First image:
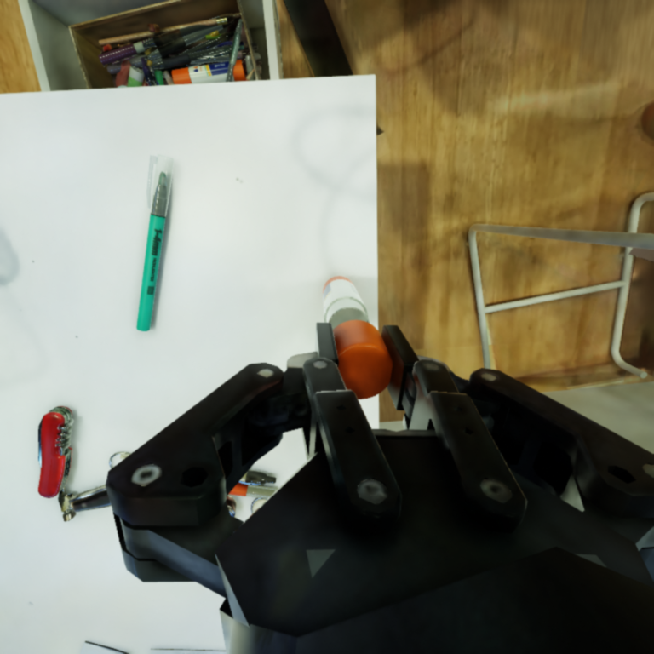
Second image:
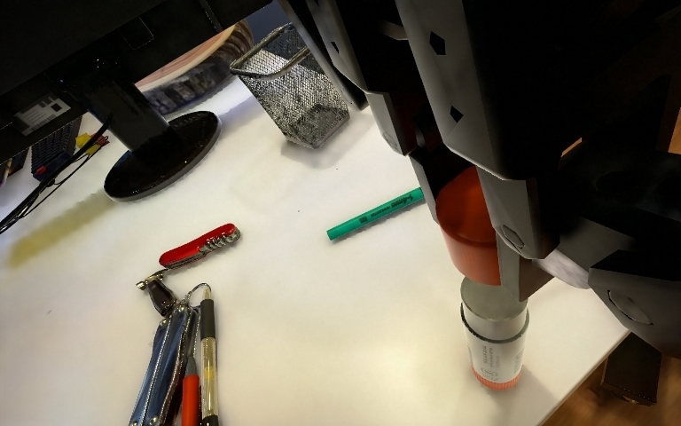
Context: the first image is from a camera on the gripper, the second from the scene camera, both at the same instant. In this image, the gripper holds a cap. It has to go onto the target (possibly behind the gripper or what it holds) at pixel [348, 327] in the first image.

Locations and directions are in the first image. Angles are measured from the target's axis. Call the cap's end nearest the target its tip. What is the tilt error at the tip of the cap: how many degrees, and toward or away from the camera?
6° toward the camera
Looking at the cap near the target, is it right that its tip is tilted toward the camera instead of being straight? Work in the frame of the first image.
Yes
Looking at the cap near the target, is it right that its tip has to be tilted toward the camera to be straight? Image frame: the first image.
No
